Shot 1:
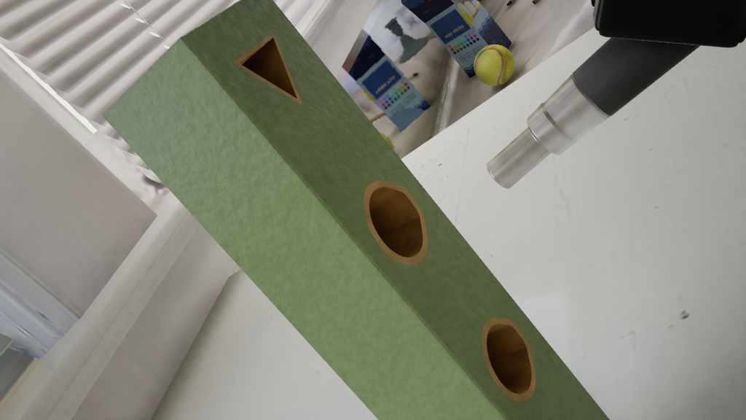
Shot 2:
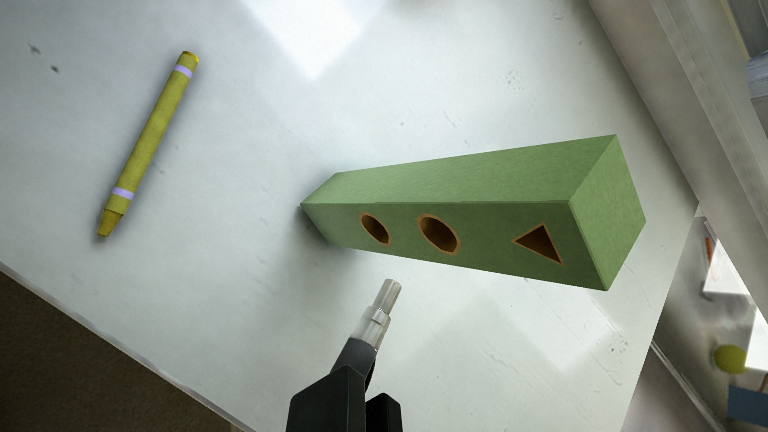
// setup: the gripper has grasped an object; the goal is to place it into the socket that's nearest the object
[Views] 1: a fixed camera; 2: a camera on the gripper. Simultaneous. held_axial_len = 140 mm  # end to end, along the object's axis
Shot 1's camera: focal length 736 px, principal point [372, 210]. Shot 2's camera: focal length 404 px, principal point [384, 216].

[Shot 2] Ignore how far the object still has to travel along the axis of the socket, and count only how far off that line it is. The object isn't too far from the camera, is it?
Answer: Yes, it is.

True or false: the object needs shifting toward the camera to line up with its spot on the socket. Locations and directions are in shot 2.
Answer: True

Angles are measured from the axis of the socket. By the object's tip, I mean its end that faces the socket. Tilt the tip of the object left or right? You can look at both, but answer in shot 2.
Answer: Right

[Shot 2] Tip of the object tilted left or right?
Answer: Left

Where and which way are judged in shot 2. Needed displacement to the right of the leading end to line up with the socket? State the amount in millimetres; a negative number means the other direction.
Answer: 0.5
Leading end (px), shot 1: [497, 176]
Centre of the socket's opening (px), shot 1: [397, 220]
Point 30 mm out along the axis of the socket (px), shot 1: [519, 154]
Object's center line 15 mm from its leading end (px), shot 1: [559, 122]
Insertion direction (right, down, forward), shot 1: [-0.70, 0.40, 0.59]
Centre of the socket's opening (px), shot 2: [438, 234]
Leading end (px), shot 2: [393, 283]
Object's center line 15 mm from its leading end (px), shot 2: [373, 324]
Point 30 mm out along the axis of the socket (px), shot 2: [383, 297]
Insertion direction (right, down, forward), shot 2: [0.64, -0.64, 0.44]
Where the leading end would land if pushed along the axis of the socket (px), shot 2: [435, 236]
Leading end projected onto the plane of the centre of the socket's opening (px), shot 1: [404, 226]
